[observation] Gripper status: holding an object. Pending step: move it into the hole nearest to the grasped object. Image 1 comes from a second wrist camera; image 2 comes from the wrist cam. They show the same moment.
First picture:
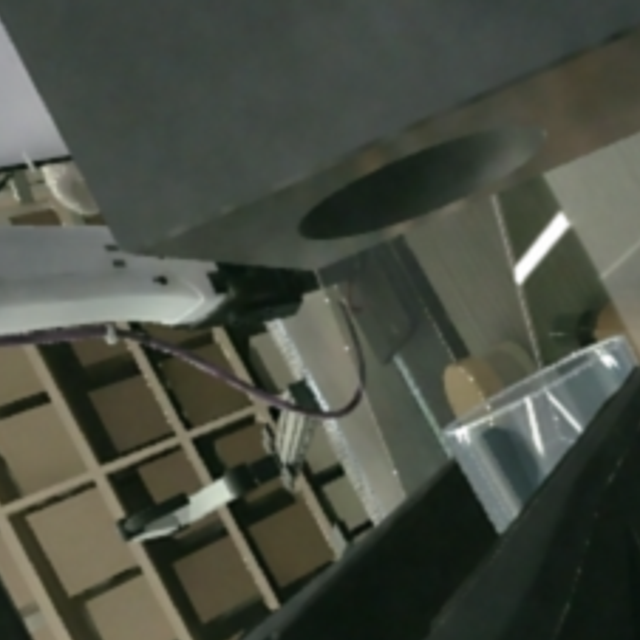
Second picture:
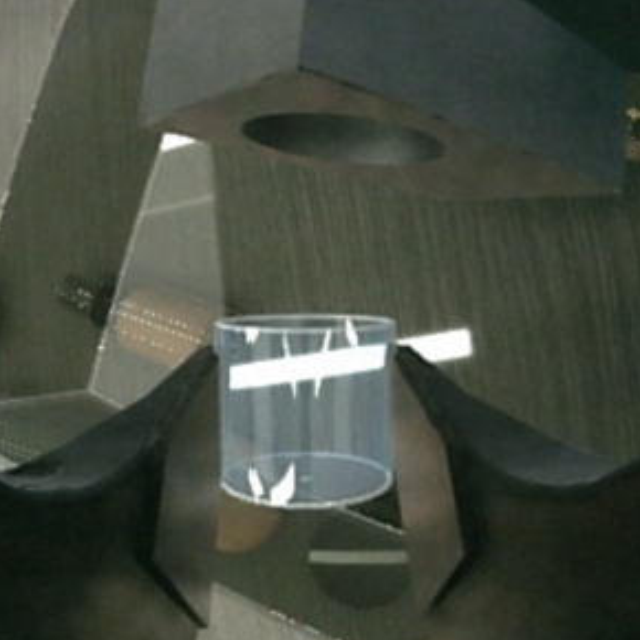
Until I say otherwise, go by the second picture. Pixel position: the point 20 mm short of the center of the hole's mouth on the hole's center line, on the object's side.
(332, 240)

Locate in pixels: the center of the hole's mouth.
(343, 142)

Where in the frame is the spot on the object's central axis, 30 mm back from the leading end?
(305, 457)

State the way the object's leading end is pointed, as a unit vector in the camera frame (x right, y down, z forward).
[0.00, -1.00, 0.01]

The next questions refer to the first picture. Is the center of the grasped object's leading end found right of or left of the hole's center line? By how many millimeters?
Right, 4 mm

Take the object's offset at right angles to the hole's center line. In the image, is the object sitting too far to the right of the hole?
Yes

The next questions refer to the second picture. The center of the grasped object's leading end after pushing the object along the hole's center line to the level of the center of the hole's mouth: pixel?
(323, 150)

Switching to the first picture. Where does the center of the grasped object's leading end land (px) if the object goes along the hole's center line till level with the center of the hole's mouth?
(453, 191)

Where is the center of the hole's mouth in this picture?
(425, 188)

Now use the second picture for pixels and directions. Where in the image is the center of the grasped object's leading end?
(304, 320)

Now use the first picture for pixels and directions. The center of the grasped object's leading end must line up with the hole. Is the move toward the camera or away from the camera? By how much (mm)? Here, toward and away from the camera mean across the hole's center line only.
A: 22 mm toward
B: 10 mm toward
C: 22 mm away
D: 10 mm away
B

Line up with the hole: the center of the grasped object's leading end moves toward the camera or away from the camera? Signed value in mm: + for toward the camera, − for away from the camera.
10

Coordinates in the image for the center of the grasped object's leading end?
(531, 382)

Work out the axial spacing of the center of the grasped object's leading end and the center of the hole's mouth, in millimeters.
37 mm

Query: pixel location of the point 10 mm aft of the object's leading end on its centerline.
(556, 429)

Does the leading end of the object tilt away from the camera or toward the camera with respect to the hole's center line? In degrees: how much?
Away, 3 degrees

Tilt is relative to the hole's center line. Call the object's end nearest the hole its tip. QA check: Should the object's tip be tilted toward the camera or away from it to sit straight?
The tip should be tilted 3° toward the camera.

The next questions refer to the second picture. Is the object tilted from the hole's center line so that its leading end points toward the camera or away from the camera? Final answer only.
Toward

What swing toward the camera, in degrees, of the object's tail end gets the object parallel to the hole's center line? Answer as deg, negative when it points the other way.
2

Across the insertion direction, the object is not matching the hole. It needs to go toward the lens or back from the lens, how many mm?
Toward the lens, 10 mm.

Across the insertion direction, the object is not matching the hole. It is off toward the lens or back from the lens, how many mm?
Back from the lens, 10 mm.
